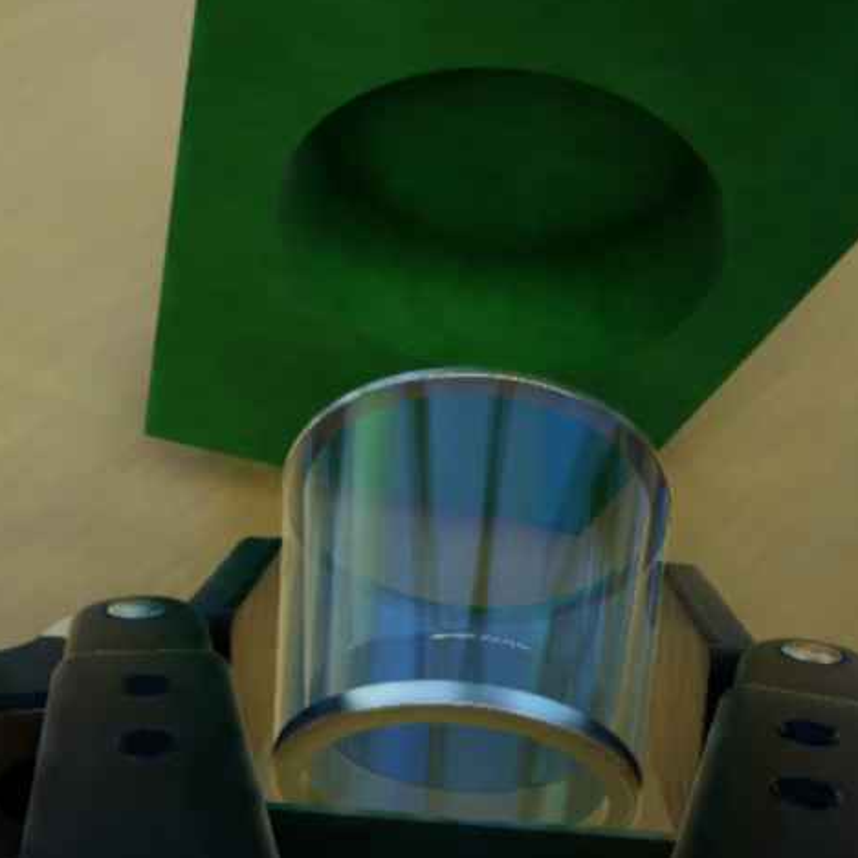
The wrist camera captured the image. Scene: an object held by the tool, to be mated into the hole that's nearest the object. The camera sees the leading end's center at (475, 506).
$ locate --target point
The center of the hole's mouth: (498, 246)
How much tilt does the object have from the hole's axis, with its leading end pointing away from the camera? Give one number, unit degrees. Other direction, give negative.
12
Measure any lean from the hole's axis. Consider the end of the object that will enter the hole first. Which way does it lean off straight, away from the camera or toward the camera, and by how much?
Away from the camera, 12°
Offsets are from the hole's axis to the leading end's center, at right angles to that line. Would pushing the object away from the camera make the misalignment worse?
Yes
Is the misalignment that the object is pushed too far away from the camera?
Yes
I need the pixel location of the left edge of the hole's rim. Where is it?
(277, 224)
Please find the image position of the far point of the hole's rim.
(485, 372)
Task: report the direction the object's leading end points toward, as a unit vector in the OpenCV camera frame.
[0.08, -0.74, 0.67]
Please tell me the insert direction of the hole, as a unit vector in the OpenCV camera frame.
[0.11, -0.86, 0.50]
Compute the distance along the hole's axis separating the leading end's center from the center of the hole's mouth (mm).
23.3 mm
